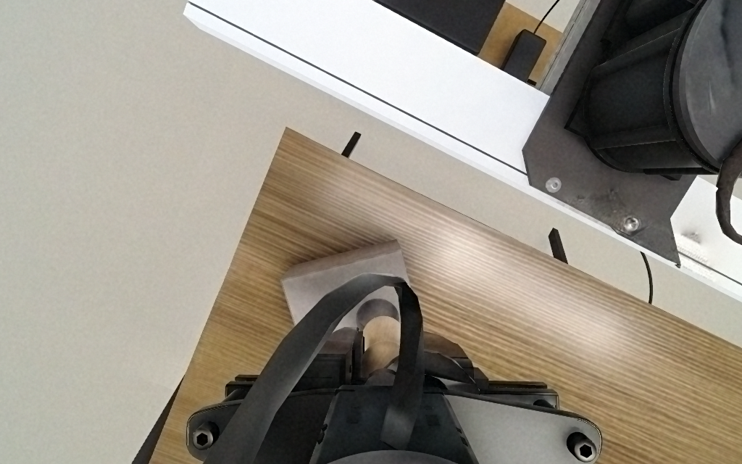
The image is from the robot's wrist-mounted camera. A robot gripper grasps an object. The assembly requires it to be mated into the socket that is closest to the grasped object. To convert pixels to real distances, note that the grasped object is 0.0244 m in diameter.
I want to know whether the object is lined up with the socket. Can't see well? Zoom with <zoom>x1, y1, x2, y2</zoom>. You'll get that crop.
<zoom>270, 274, 460, 464</zoom>
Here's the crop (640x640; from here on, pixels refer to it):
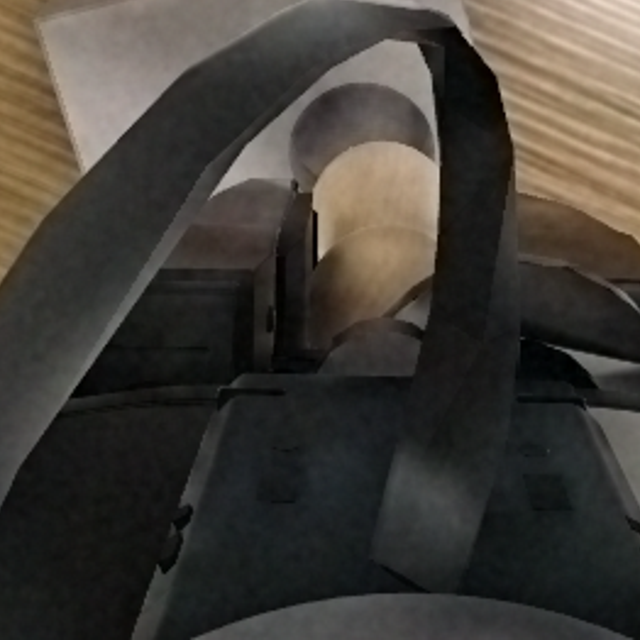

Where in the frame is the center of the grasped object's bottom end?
(382, 215)

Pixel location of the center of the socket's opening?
(361, 151)

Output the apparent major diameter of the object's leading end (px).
151

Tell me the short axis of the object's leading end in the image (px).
146

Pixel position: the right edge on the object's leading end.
(455, 208)

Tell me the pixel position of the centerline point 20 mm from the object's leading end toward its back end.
(384, 247)

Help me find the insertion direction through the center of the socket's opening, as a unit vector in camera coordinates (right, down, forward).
[-0.02, -0.17, 0.98]

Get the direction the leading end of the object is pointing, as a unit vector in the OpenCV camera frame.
[0.03, 0.10, 0.99]

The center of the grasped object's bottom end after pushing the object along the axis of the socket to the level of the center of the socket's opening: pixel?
(377, 170)

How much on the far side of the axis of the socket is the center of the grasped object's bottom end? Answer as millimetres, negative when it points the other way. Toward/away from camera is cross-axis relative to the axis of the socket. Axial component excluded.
3.8

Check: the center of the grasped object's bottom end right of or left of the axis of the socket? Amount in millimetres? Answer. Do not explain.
2.5 mm right

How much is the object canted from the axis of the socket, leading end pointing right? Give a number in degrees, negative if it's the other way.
0.9

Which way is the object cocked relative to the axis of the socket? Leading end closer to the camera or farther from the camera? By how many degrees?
15.8° farther
